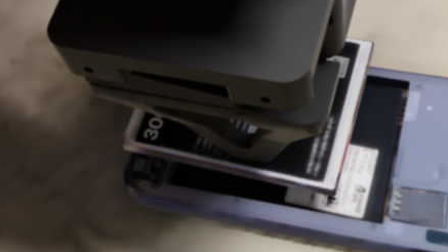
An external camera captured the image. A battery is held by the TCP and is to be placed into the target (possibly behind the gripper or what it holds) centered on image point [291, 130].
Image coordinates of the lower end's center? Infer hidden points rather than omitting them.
[249, 99]

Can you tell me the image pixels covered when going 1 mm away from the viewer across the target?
2.1

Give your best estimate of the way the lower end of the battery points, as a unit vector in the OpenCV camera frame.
[0.13, 0.46, 0.88]

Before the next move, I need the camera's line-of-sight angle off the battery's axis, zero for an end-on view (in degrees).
31

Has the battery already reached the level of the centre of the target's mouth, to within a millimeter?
no

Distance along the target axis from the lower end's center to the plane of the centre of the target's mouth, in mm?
11.9 mm

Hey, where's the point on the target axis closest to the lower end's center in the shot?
[290, 111]

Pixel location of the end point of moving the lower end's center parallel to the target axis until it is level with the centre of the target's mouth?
[251, 118]

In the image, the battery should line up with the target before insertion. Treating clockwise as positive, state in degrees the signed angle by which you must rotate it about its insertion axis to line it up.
-2°

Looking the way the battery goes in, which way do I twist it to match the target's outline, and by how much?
Counterclockwise, 2°

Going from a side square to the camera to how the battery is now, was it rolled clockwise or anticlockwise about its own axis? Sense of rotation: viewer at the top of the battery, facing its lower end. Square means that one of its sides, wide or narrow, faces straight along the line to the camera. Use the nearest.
clockwise

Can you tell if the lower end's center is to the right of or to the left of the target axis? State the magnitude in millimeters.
14.6 mm left

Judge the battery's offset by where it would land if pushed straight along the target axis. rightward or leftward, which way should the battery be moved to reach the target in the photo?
rightward

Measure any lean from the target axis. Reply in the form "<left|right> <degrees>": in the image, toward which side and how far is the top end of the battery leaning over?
left 2

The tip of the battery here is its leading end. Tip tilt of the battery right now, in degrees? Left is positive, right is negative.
-2°

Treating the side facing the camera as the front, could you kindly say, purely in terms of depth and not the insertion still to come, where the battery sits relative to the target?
Behind it

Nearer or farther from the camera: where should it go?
nearer

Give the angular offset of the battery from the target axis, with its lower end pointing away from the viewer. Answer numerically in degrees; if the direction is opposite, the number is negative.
9

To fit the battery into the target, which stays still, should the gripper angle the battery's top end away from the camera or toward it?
Angle the top end 9 degrees away from the camera.
